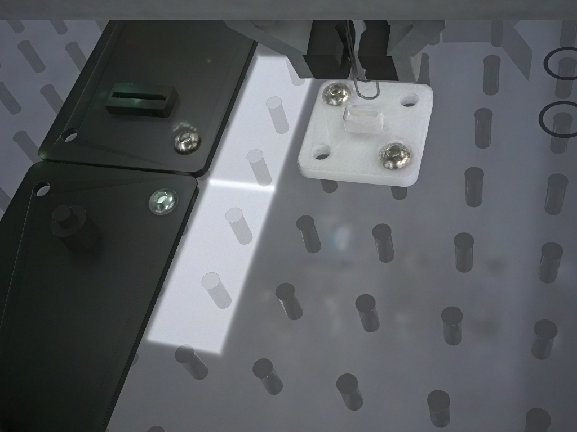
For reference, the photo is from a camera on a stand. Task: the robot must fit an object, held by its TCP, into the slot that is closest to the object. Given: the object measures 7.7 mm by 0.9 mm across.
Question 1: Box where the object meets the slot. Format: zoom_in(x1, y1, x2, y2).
zoom_in(320, 20, 430, 130)
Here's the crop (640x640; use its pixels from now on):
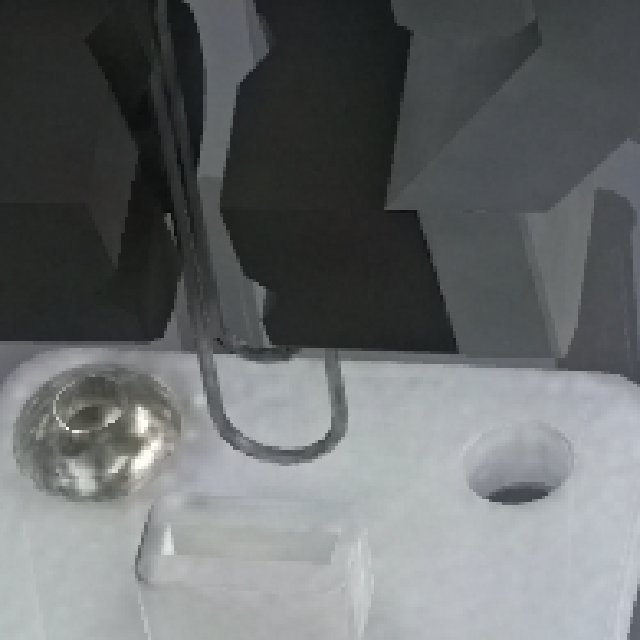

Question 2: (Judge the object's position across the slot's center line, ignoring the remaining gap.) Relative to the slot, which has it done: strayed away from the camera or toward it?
toward

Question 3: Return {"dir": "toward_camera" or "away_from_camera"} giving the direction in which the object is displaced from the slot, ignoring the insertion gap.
{"dir": "toward_camera"}

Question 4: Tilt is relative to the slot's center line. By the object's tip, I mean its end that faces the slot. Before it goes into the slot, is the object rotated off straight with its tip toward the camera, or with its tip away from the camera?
It's rotated with its tip toward the camera.

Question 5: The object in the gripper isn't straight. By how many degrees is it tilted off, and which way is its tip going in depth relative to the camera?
2°, tip toward the camera
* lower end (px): (286, 462)
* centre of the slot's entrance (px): (247, 541)
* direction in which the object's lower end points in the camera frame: [0.22, 0.57, 0.79]
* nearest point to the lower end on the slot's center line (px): (230, 450)
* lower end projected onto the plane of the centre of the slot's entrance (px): (302, 553)
